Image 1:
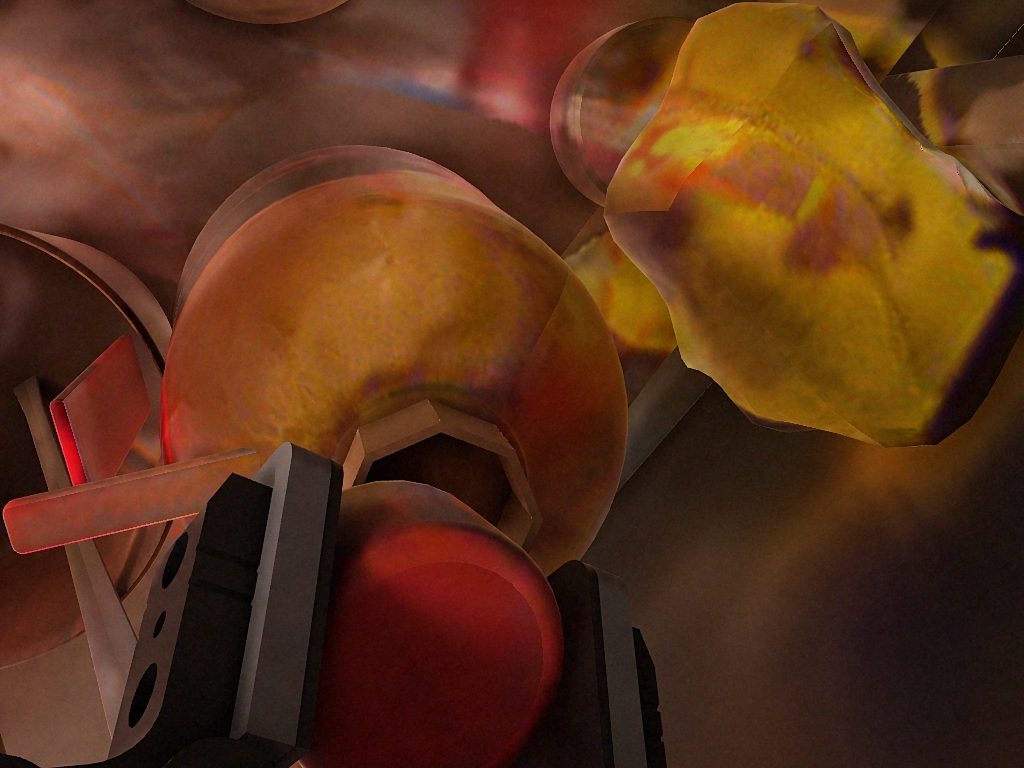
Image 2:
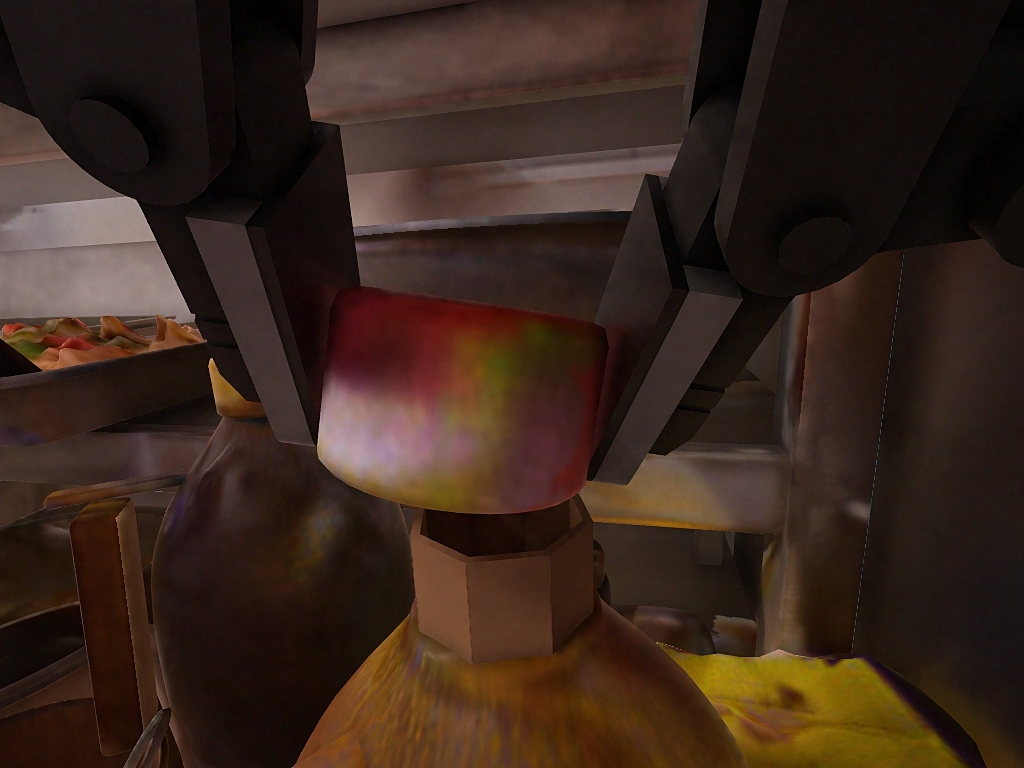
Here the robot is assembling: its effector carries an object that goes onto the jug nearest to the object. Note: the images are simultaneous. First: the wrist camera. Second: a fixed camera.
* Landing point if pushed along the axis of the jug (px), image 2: (461, 548)
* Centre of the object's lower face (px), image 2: (454, 464)
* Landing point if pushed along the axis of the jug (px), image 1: (372, 574)
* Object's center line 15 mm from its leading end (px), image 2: (470, 356)
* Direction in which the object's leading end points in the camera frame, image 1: [-0.40, -0.19, 0.90]
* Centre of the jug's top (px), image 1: (440, 524)
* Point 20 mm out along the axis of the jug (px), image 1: (460, 572)
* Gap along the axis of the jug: 13 mm
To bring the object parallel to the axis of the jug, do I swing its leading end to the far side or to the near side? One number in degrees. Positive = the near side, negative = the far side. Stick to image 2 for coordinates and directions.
-4
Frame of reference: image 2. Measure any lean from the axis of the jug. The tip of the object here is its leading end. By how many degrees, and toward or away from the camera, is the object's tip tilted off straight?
4 degrees, toward the camera.
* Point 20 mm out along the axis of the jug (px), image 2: (493, 392)
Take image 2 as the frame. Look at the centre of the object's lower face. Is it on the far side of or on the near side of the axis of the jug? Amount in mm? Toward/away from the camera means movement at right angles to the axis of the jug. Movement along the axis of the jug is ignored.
10 mm to the near side
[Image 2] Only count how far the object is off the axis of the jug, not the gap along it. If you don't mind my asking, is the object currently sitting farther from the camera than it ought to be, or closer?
closer
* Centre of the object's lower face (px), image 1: (379, 608)
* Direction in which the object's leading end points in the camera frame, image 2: [-0.15, 0.98, 0.13]
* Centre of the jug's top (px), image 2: (500, 510)
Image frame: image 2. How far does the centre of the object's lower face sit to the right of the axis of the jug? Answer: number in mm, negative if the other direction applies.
-6
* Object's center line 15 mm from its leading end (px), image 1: (415, 653)
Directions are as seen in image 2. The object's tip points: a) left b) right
a
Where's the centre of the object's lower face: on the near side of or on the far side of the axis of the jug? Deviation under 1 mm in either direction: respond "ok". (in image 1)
Far side
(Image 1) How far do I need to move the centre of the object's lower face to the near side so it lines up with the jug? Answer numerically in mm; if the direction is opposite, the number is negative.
4
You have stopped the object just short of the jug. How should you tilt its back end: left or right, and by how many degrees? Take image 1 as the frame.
Left, 12°
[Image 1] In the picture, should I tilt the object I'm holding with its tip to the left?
No
